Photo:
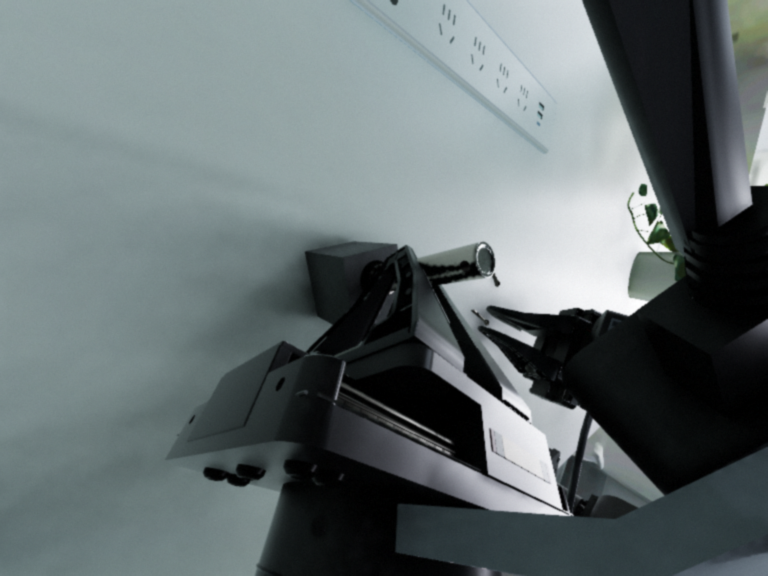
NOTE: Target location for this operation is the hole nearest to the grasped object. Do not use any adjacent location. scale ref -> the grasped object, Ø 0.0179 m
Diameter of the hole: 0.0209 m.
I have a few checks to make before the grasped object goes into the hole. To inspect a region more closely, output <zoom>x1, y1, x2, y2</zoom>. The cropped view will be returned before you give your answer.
<zoom>330, 190, 510, 370</zoom>
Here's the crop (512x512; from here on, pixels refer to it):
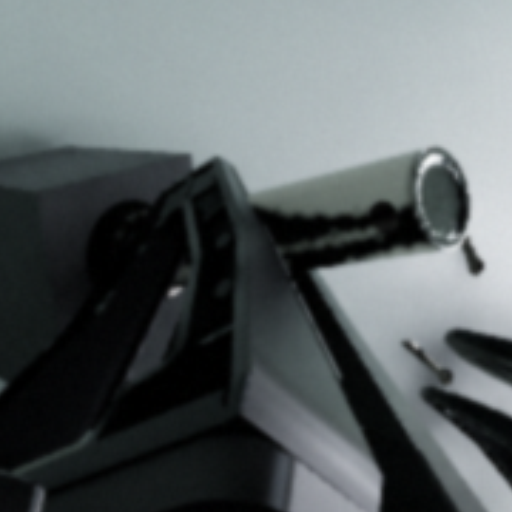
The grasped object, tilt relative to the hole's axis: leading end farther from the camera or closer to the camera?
Farther
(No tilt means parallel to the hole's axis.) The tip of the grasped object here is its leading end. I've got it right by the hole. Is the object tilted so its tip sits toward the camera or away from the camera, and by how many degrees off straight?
Tip away from the camera, 3°
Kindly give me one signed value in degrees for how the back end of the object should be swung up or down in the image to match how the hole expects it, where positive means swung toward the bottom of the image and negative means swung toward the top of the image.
+15°
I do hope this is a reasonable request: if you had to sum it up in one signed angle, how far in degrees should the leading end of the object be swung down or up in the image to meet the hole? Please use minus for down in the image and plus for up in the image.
+15°
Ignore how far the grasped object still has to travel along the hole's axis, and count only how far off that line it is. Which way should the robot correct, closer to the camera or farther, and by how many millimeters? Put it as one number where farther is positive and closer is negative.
-2.3 mm
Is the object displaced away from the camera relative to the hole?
Yes
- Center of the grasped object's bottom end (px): [147, 256]
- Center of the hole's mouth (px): [130, 253]
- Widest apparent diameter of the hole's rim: 106 px
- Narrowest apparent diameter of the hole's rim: 84 px
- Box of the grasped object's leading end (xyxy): [110, 211, 182, 302]
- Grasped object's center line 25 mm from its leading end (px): [238, 238]
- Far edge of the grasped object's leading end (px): [182, 264]
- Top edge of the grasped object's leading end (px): [150, 212]
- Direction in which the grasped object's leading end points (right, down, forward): [-0.62, 0.10, 0.78]
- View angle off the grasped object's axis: 39 degrees
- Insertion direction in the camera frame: [-0.62, -0.16, 0.77]
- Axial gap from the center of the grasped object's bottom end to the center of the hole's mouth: 2.8 mm
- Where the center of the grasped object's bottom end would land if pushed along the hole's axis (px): [139, 254]
